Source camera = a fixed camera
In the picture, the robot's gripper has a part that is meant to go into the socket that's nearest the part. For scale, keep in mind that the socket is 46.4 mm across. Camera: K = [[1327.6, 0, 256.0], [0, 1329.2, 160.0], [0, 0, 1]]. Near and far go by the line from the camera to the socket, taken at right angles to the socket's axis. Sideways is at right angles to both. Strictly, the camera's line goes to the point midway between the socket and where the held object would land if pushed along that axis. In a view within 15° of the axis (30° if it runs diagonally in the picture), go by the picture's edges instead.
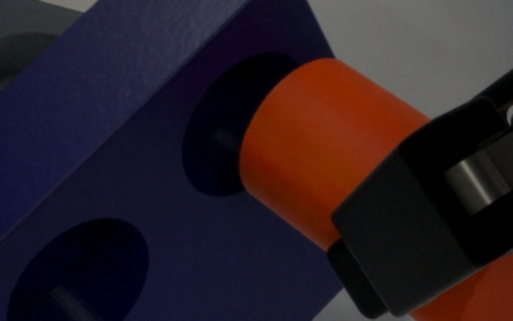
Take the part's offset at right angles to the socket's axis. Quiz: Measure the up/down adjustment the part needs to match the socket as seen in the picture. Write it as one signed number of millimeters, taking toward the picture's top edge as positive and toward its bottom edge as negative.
-7.8 mm
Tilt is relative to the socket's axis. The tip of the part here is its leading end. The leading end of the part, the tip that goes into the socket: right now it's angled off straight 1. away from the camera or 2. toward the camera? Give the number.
2
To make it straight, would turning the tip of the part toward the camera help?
No
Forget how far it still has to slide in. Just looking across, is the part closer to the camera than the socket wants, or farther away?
farther away
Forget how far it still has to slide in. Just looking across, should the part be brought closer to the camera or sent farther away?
closer
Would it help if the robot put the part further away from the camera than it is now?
No
